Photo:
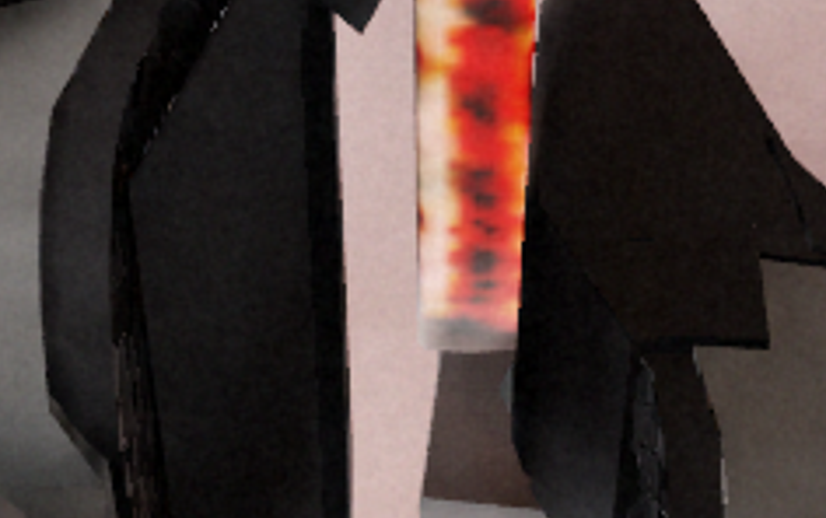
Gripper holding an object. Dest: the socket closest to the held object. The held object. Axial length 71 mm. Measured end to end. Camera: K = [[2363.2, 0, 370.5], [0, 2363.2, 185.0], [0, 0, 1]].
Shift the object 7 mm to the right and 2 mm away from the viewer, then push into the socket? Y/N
No. Swing the object's tail end 8° toward the viewer, pivoting on its leading end. Then make that move, and guide it straight in.

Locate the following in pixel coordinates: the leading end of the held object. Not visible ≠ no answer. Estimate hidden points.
(470, 346)

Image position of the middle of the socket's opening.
(582, 391)

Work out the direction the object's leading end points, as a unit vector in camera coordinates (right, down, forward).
[0.02, 0.70, 0.71]

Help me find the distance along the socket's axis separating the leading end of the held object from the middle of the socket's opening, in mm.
8 mm

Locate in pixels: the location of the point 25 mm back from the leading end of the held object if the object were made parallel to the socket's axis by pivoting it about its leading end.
(470, 94)

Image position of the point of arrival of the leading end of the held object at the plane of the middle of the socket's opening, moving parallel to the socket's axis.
(470, 410)

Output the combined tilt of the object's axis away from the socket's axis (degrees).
8°
